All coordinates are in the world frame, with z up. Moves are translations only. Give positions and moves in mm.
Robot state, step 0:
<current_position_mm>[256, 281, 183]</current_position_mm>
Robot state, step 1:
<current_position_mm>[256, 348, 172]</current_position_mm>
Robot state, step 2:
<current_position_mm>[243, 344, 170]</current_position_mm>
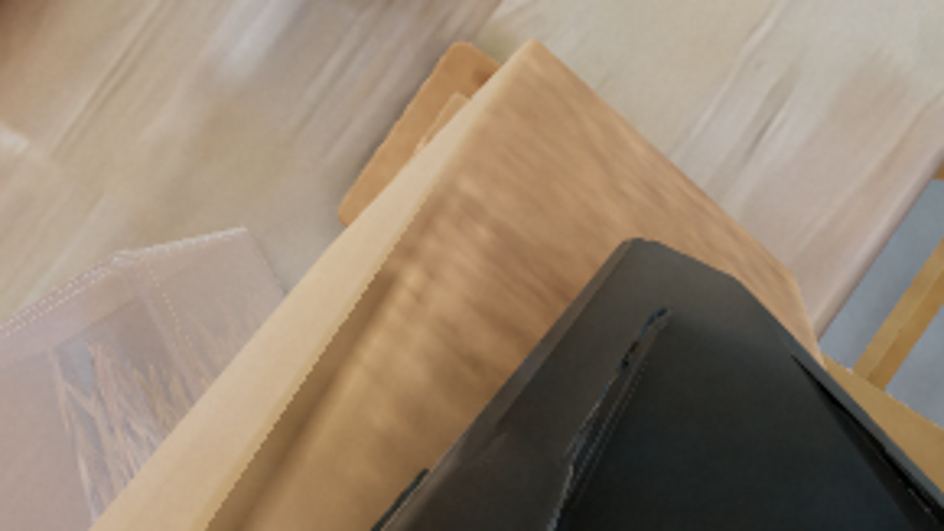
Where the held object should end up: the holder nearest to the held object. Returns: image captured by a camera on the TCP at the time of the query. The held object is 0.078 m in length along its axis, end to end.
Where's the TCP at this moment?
[243, 344, 170]
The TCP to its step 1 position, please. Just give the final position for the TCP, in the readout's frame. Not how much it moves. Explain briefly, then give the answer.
Now at [243, 344, 170]
Move by [13, 4, 2]
x: 243 + 13 = 256
y: 344 + 4 = 348
z: 170 + 2 = 172
So: [256, 348, 172]
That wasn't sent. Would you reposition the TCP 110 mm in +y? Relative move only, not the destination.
[0, 110, 0]
